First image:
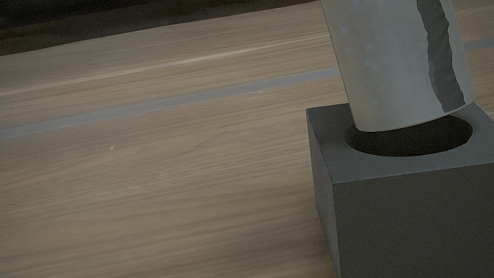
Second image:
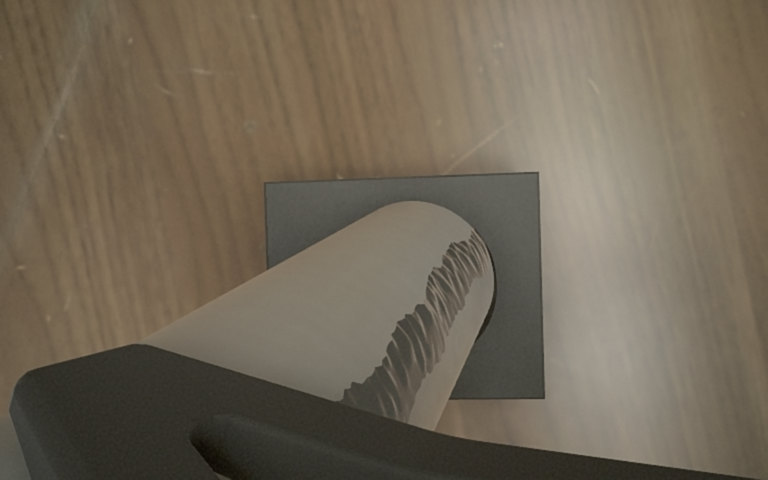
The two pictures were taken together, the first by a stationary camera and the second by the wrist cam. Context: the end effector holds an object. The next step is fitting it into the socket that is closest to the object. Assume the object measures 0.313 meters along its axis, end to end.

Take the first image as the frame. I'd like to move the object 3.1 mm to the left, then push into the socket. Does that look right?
Not yet. Tilt the object's back end 11° to the right and 8° nearer to the camera, pivoting on its leading end. Then make that move, and slide it straight in.
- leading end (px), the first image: (414, 113)
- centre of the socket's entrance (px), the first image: (407, 132)
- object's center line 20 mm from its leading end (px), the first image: (400, 62)
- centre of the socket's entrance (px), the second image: (416, 287)
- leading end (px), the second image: (414, 279)
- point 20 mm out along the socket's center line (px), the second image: (411, 294)
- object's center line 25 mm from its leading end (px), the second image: (392, 303)
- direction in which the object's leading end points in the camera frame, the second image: [0.27, -0.19, 0.95]
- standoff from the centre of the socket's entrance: 7.3 mm
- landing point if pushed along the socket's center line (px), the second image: (415, 277)
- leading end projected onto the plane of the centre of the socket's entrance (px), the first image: (415, 131)
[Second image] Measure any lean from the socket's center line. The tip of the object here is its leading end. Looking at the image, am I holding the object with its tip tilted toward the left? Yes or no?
No
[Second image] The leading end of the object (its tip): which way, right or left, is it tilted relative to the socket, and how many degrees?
Right, 9°
